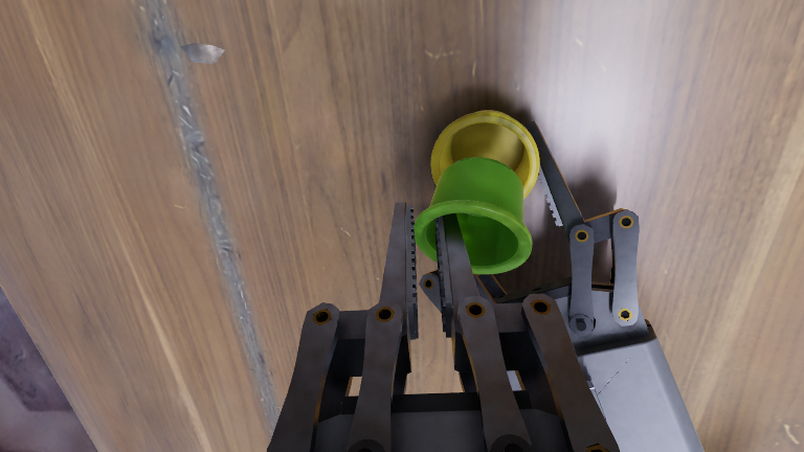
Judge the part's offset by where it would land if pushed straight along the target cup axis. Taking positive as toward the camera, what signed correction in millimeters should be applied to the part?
+2 mm

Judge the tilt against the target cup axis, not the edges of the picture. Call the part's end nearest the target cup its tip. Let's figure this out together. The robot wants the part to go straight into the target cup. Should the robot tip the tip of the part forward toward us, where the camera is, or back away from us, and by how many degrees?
Back away from us, 25.8 degrees.

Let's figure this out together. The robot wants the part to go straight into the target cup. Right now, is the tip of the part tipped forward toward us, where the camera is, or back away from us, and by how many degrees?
Forward toward us, 25.8 degrees.

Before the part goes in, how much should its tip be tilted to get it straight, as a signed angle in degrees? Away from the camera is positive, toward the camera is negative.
+25.8°
